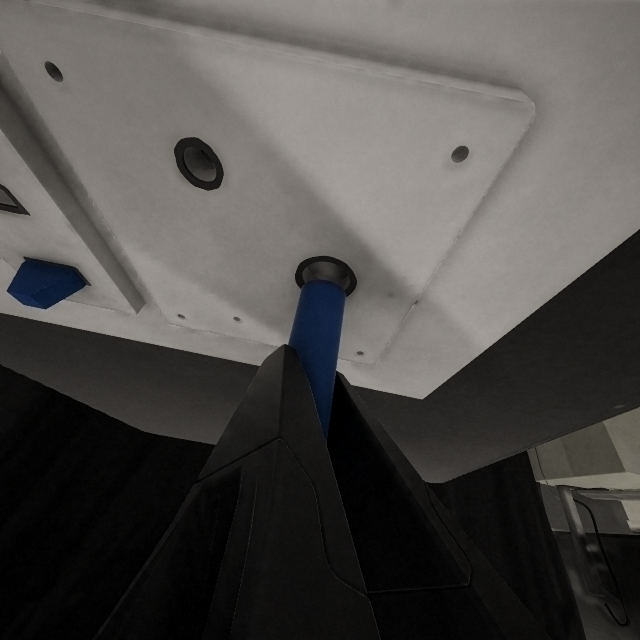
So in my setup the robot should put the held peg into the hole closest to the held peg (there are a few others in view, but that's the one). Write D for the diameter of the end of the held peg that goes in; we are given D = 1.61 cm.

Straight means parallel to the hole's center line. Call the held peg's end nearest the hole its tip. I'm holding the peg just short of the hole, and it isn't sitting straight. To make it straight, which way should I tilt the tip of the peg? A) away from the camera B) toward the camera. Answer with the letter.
A
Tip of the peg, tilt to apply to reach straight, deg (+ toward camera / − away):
-5.8°
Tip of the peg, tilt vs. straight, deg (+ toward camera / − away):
5.8°
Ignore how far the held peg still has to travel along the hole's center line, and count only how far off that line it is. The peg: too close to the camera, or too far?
Too far
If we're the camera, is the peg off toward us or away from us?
away from us
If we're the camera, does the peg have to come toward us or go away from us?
toward us
